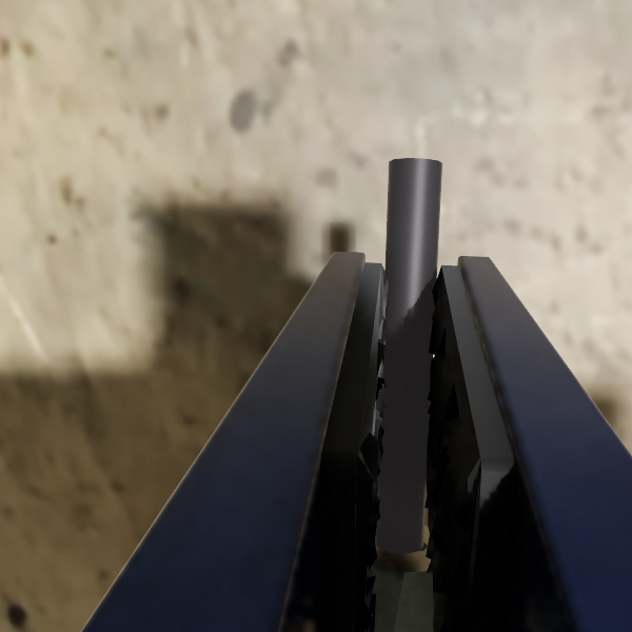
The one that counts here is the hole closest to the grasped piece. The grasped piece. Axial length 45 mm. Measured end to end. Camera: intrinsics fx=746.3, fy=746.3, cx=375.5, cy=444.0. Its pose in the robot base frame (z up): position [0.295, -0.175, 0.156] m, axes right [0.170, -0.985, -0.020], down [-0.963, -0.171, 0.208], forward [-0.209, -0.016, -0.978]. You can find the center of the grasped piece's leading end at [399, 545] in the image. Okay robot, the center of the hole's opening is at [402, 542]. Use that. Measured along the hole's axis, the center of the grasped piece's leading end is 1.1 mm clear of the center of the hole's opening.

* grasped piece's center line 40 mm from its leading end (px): [413, 209]
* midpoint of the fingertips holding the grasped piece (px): [406, 367]
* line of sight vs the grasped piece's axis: 70.3°
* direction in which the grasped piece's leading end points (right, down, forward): [-0.03, 0.98, 0.21]
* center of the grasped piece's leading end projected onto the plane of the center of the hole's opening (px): [397, 553]
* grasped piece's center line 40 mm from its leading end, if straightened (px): [457, 213]
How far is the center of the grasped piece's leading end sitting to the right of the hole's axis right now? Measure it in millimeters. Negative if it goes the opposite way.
-0.4
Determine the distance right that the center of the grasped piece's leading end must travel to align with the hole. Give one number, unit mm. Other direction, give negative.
0.4
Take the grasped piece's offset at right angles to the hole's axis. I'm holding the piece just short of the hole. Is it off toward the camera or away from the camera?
It's off toward the camera.
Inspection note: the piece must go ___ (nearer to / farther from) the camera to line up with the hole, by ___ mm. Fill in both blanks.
Farther from, 4.5 mm
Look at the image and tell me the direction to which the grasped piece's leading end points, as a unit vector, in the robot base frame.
[-0.99, -0.14, 0.00]
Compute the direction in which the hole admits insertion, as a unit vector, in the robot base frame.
[-1.00, -0.01, 0.00]
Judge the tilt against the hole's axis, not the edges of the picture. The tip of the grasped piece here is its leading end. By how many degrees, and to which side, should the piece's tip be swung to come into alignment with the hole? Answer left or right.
7.2 degrees, left
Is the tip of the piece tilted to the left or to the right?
The tip is tilted to the right.
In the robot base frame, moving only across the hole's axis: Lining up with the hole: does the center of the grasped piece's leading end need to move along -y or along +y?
-y
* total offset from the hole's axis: 4.6 mm
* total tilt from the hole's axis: 7.2°
